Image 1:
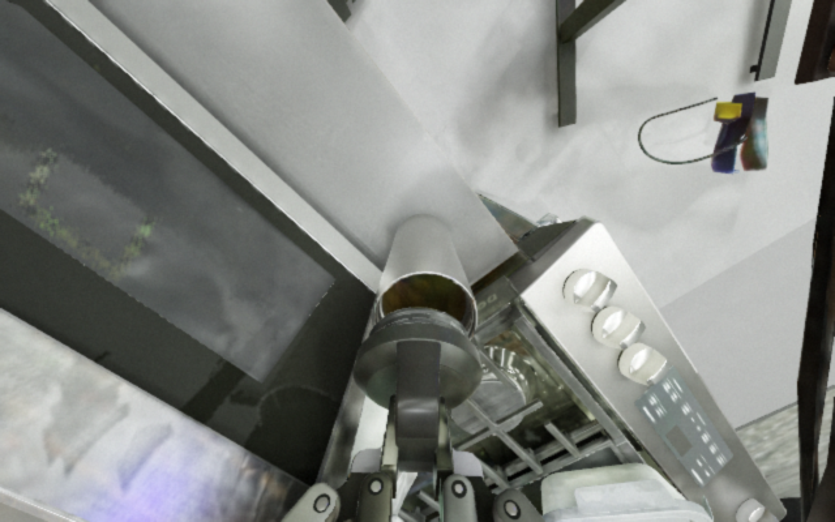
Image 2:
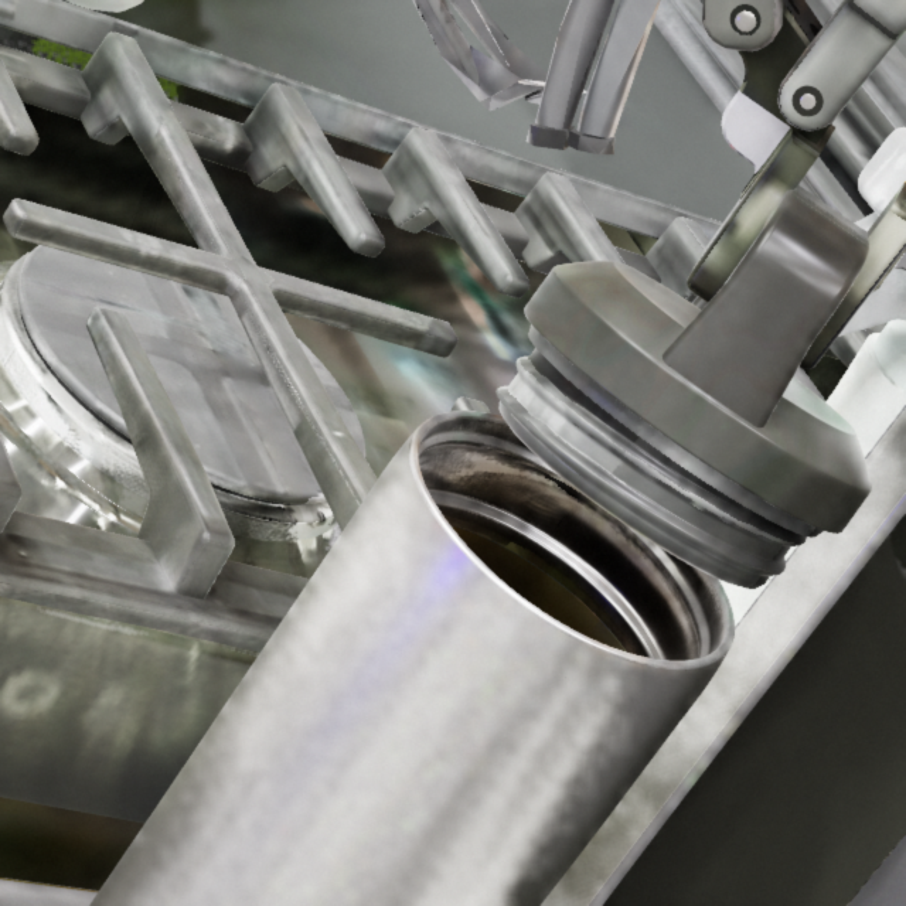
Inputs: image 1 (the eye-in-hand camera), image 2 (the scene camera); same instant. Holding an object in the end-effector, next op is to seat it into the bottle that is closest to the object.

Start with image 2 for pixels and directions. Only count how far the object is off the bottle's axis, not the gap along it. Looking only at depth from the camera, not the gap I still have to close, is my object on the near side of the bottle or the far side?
It's on the far side.
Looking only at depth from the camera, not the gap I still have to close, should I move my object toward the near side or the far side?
Toward the near side.
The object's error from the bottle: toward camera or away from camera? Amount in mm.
Away from camera, 8.1 mm.
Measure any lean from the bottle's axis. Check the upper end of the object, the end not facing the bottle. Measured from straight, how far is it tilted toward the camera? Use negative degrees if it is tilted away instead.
-16°
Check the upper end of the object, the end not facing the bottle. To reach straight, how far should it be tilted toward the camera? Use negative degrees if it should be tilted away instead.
16°
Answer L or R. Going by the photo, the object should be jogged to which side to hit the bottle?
L
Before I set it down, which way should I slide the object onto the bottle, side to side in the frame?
Left
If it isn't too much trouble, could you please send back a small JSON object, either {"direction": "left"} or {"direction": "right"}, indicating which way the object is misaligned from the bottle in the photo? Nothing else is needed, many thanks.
{"direction": "right"}
